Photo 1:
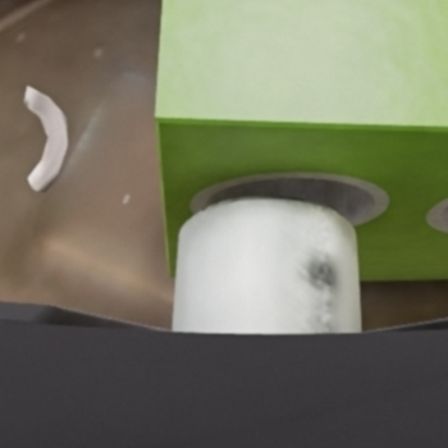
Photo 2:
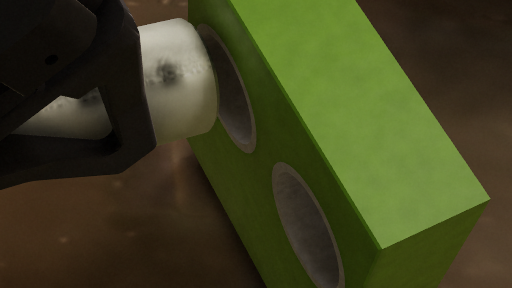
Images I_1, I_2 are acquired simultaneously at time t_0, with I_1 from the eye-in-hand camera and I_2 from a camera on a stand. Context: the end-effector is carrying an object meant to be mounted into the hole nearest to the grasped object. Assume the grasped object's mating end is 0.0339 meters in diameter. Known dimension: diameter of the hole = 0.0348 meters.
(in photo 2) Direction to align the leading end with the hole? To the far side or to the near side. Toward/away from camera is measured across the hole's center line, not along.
far side
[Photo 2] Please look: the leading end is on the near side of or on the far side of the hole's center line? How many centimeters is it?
near side, 0.2 cm
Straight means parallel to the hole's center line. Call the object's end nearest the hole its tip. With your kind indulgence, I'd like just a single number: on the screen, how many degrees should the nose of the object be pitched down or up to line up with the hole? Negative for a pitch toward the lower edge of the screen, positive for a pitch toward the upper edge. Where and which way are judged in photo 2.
+6°
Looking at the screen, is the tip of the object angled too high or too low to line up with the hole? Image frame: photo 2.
Too low
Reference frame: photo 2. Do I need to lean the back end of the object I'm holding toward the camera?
No.
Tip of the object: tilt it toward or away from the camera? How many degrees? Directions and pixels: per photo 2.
Toward, 8°
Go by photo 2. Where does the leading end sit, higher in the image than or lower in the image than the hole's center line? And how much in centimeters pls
higher, 0.7 cm
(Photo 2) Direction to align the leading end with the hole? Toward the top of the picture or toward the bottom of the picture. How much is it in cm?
down, 0.7 cm
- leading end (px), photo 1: x=267, y=234
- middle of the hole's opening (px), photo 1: x=289, y=207
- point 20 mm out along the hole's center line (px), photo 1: x=291, y=304
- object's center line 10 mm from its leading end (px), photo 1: x=267, y=282
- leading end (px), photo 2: x=195, y=74
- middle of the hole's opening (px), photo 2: x=224, y=89
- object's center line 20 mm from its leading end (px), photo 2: x=131, y=90
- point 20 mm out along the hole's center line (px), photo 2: x=162, y=113
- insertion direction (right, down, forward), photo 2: [0.89, -0.37, 0.28]
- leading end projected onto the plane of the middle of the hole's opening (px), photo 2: x=217, y=66
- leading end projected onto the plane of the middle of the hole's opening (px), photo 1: x=267, y=199
